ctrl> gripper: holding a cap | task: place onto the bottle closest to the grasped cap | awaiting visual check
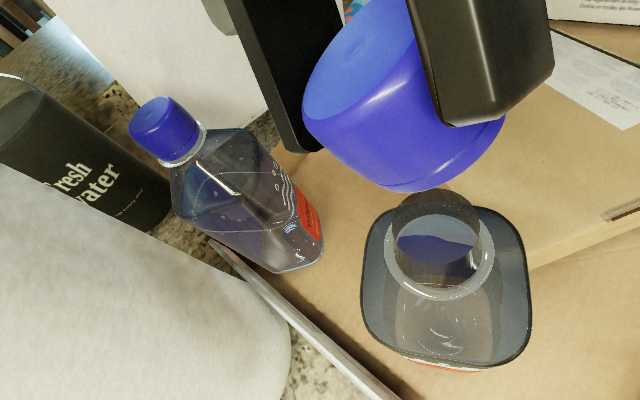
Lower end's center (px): (428, 129)
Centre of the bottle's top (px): (433, 223)
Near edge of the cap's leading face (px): (431, 191)
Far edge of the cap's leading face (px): (426, 79)
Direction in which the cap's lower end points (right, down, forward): [0.72, 0.43, 0.55]
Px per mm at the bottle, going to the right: 3.9
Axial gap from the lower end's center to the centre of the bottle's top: 32 mm
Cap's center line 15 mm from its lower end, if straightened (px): (424, 65)
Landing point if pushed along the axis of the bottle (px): (434, 204)
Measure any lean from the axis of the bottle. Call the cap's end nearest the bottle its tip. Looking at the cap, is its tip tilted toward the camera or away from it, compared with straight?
toward
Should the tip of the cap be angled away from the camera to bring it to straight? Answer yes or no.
yes
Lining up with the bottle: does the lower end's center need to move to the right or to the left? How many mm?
1 mm left
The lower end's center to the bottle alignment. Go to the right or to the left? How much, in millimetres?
1 mm left
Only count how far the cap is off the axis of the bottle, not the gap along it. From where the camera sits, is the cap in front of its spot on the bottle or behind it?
behind
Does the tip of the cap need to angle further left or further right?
Further left
